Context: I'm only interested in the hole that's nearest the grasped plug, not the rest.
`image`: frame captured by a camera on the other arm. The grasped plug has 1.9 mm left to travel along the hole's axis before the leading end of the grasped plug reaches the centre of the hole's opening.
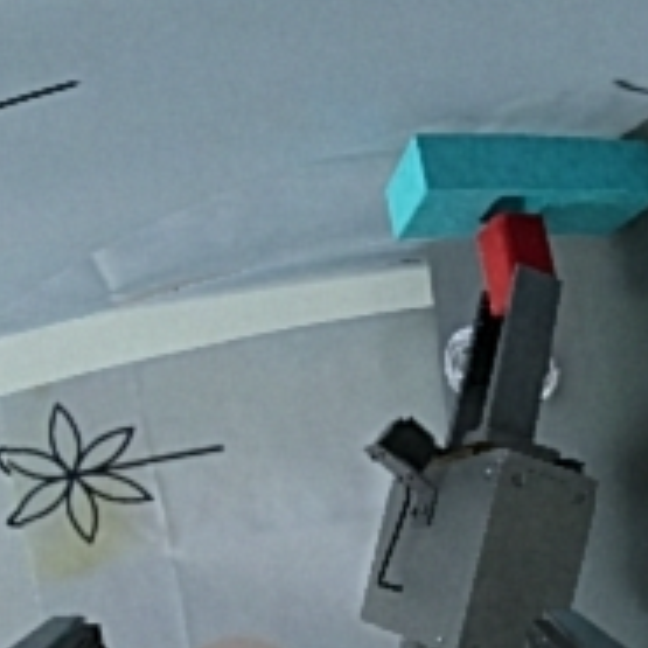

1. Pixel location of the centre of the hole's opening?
(514, 209)
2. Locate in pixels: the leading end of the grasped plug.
(508, 223)
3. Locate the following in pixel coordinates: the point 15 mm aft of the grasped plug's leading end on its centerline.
(514, 250)
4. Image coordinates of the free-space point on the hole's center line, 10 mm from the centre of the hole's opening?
(518, 227)
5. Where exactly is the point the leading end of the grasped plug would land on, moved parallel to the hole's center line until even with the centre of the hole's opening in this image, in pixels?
(508, 219)
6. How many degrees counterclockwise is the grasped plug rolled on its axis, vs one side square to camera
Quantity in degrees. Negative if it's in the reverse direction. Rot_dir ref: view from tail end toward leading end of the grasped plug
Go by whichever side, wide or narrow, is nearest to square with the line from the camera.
-26
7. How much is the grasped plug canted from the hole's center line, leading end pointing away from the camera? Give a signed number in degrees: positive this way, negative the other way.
-1
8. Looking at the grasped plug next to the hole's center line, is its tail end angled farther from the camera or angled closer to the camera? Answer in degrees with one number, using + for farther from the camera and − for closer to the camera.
1
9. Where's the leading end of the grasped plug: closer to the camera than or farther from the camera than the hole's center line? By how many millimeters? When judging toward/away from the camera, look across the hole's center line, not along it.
Unclear from this view: somewhere between 2 mm closer and 20 mm farther. I'd look again from closer, or from another side.
